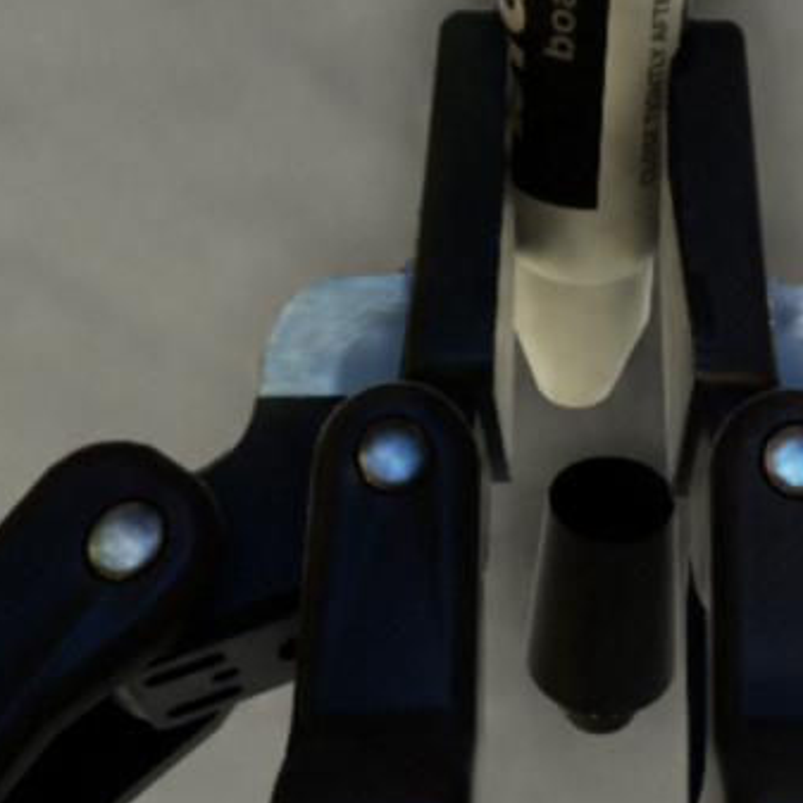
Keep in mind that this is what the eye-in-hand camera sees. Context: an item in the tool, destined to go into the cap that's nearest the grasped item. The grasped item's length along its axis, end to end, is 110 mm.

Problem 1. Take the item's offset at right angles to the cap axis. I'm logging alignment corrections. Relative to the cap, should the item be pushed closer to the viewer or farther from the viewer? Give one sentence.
It should be pushed farther from the viewer.
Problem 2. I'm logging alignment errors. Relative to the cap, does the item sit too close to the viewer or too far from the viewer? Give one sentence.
It sits too close to the viewer.
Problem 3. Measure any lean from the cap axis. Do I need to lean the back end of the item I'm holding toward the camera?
No.
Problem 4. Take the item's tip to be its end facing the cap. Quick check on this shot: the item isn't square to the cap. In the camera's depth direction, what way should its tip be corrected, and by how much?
Toward the camera, 7°
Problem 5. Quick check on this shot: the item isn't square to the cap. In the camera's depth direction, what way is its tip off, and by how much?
Away from the camera, 7°
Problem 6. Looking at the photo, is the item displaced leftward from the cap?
Yes
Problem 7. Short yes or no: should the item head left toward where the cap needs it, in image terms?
No
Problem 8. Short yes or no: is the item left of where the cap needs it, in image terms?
Yes
